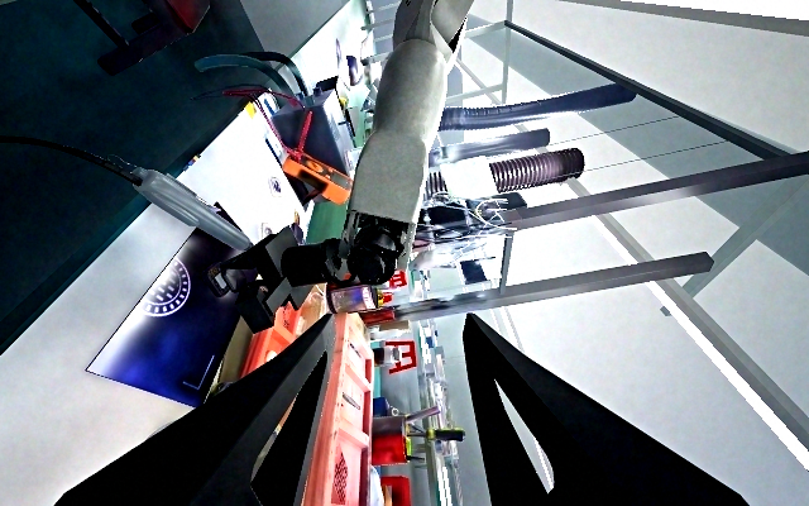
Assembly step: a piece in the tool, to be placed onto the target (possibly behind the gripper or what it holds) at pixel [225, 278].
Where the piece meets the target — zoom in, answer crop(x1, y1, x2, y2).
crop(150, 210, 280, 340)
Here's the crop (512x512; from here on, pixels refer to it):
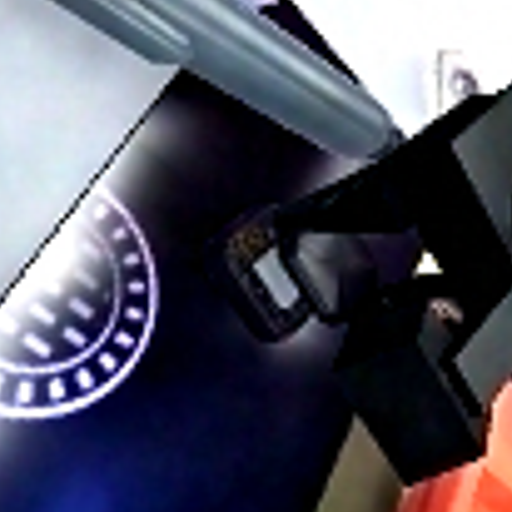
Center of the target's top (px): [294, 268]
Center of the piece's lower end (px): [327, 262]
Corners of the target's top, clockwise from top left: [259, 263], [299, 228], [327, 272], [289, 309]
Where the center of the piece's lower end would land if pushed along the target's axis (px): [301, 268]

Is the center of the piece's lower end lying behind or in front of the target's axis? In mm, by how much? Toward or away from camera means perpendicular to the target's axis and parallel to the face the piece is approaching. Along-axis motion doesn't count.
Hard to tell from this view: probably between 4 mm in front and 6 mm behind. A closer look or another angle would help.
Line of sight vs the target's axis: 50°
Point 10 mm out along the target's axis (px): [319, 263]
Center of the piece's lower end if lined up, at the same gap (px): [321, 262]

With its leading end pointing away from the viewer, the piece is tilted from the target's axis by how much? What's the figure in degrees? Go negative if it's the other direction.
3

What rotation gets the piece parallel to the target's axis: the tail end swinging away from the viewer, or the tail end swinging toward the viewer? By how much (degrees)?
Away, 3°
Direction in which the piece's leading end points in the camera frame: [-0.98, 0.16, 0.14]
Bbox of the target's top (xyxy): [259, 228, 327, 309]
